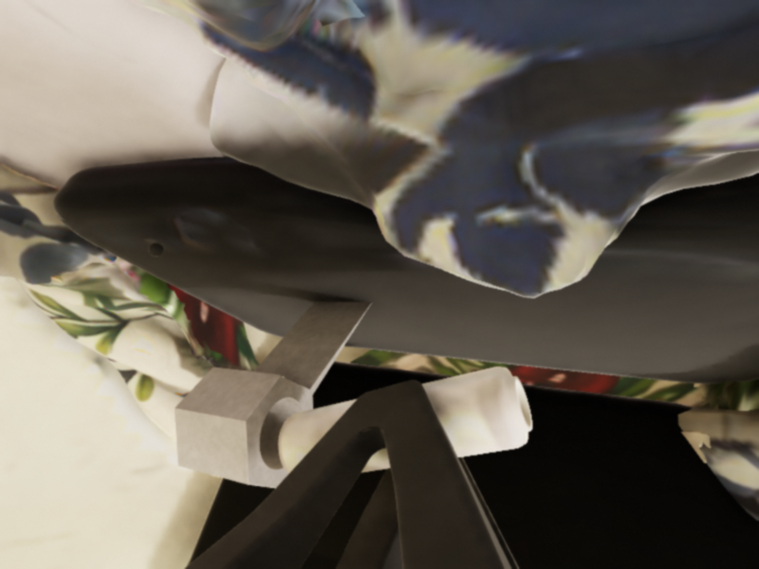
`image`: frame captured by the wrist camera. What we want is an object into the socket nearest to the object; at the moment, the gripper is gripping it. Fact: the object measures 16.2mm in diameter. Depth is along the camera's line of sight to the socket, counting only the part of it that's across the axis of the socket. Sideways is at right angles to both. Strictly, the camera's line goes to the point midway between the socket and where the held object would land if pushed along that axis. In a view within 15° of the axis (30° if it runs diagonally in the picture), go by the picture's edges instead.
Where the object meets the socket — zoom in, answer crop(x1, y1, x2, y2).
crop(160, 179, 550, 569)
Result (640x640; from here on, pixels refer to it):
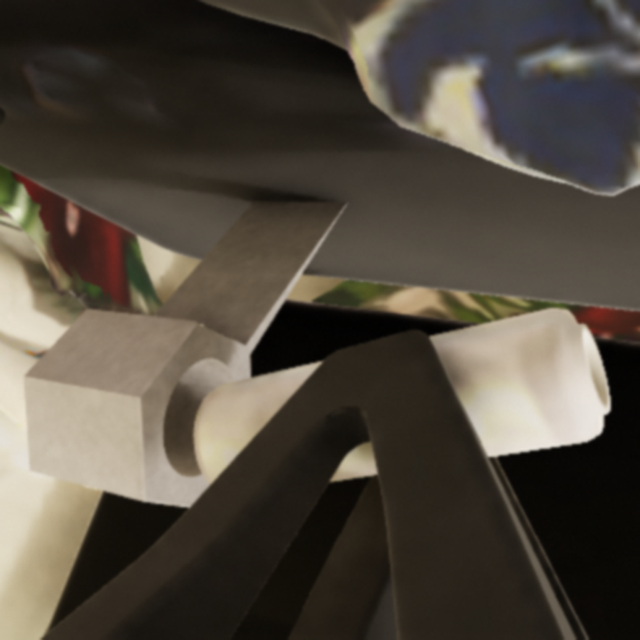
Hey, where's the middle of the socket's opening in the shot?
(202, 416)
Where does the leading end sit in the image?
(218, 441)
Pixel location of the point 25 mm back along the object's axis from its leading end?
(360, 413)
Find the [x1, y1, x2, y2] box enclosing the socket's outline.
[163, 358, 237, 477]
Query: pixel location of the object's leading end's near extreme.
(186, 436)
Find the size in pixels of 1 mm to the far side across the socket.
3.8
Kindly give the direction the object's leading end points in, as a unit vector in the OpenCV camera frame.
[-0.87, 0.30, 0.39]
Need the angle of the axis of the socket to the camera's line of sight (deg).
52
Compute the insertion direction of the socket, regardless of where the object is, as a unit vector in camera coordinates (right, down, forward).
[-0.88, 0.00, 0.47]
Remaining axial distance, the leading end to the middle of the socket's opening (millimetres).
7.4 mm
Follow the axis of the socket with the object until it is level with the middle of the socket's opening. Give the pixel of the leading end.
(181, 433)
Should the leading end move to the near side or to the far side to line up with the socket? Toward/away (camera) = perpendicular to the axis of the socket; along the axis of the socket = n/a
far side
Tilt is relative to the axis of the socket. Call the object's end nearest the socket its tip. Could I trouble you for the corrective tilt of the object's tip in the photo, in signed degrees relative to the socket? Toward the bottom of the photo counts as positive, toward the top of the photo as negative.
-17°
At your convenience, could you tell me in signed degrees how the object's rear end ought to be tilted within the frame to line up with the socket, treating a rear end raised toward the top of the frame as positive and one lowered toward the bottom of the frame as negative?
-17°
